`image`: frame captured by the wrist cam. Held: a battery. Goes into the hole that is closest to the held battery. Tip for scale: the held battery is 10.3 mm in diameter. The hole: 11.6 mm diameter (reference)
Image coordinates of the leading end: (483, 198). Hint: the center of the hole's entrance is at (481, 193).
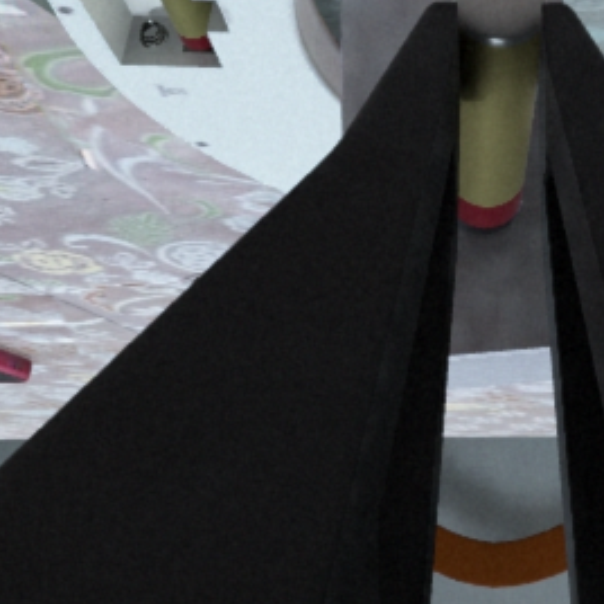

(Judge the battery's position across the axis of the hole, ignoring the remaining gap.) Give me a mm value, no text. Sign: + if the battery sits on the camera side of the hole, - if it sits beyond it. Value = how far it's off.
2.3

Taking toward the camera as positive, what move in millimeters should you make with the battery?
-2.3 mm

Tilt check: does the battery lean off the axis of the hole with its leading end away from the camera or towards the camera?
towards

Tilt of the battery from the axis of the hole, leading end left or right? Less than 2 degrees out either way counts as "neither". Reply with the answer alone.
neither

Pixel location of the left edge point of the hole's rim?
(440, 189)

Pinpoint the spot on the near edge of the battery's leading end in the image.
(481, 231)

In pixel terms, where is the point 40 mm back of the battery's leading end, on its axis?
(498, 22)

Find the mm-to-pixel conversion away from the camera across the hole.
7.1

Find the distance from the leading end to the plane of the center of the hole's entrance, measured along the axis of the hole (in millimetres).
4.4 mm

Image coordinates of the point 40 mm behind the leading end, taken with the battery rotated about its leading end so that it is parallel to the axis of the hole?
(494, 71)

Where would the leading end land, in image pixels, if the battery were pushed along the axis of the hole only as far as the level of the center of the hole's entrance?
(483, 209)

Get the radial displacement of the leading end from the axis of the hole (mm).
2.3 mm
